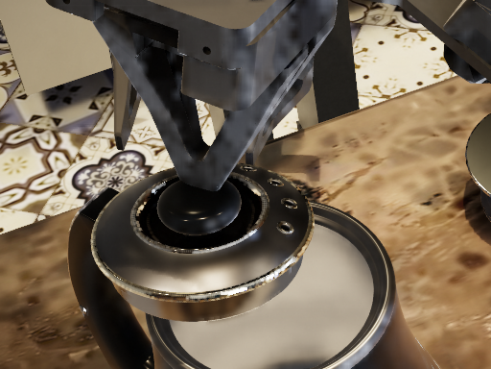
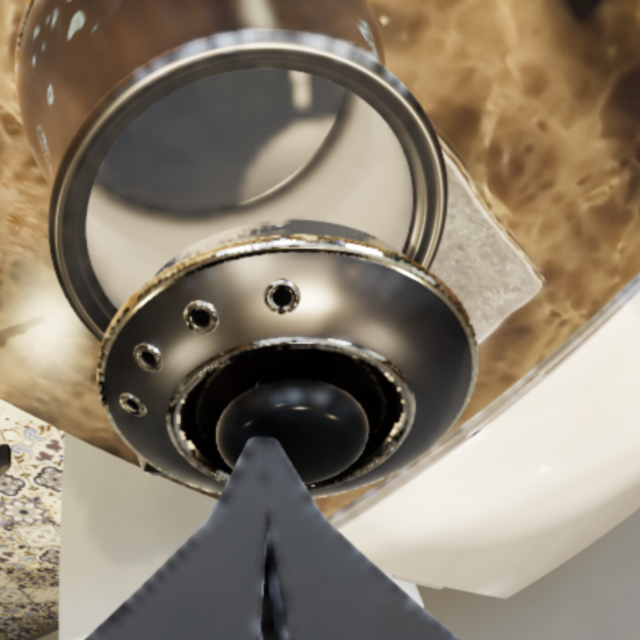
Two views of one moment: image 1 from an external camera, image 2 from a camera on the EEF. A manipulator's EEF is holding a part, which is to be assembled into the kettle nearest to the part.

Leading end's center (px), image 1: x=206, y=258
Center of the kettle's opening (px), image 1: x=268, y=286
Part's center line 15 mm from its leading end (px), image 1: x=202, y=225
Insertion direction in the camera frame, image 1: [0.14, 0.71, 0.69]
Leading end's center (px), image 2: x=286, y=351
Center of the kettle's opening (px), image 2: x=260, y=244
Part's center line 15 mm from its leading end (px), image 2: x=290, y=401
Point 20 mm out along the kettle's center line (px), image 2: x=280, y=300
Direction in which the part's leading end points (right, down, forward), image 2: [-0.01, -0.54, 0.84]
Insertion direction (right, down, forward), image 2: [-0.18, -0.51, 0.84]
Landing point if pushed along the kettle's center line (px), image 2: x=275, y=317
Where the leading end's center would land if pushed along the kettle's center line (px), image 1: x=212, y=280
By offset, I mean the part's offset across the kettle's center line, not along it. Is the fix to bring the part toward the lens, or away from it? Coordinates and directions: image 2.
Toward the lens, 21 mm.
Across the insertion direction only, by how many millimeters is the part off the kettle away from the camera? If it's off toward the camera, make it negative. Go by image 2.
+21 mm
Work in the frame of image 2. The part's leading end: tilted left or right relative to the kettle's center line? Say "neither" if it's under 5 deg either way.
Right
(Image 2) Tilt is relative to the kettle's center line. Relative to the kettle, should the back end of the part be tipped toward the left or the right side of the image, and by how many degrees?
Toward the right side, 10 degrees
